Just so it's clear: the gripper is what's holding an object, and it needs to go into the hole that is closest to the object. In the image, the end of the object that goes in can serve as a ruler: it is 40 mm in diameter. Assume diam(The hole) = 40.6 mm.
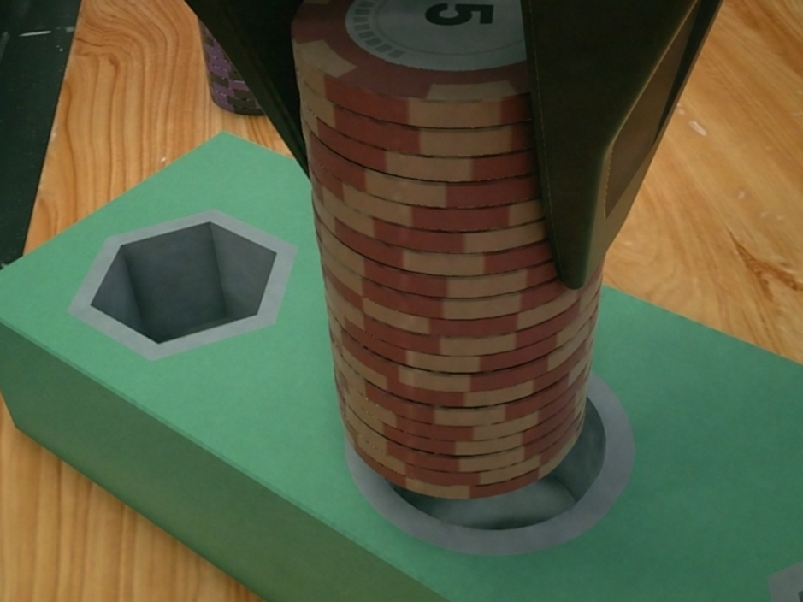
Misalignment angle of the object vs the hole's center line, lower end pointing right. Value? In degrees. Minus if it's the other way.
1

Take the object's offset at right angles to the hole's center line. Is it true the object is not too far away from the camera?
Yes

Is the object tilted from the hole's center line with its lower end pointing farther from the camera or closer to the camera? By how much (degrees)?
1° farther
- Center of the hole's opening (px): x=487, y=433
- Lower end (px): x=461, y=401
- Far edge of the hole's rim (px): x=490, y=352
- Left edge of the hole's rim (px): x=371, y=426
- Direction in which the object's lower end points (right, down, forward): [0.06, 0.73, 0.68]
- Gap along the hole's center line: 11.9 mm
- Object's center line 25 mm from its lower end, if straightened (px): x=465, y=283
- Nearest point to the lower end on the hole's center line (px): x=490, y=385
